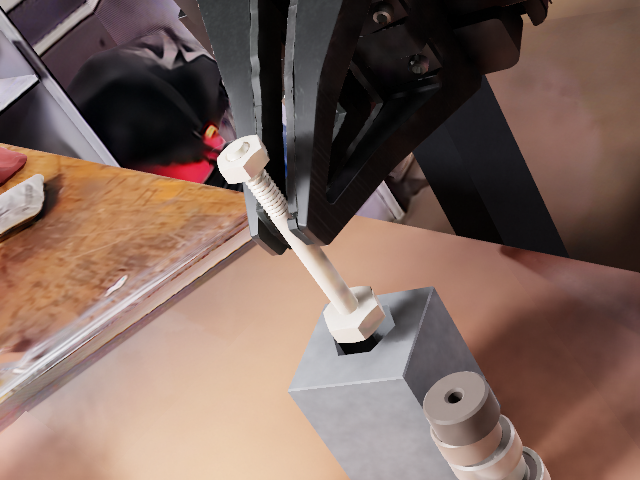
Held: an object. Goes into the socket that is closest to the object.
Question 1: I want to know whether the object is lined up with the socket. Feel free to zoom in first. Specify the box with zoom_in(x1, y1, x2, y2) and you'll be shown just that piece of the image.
zoom_in(200, 150, 510, 460)
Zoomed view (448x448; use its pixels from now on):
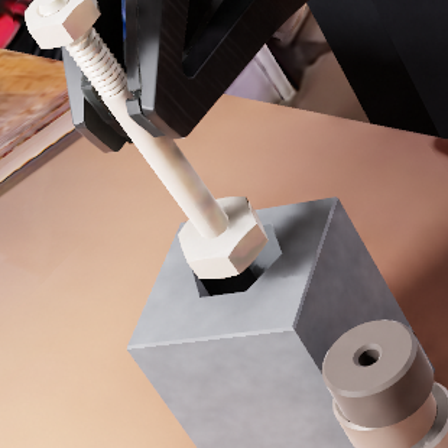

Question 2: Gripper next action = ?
Tilt the object's rear end 2.6° right and 5.7° farther from the camera, pivoting on its leading end. Shift the object 7.7 mm farther from the camera. Then guide it straight in.
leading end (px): [230, 248]
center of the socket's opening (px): [235, 260]
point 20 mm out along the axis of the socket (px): [189, 186]
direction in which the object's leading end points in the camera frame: [0.47, 0.67, 0.57]
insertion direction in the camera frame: [0.46, 0.74, 0.49]
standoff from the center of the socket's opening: 8.4 mm
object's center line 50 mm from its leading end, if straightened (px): [101, 43]
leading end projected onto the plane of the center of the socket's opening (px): [249, 278]
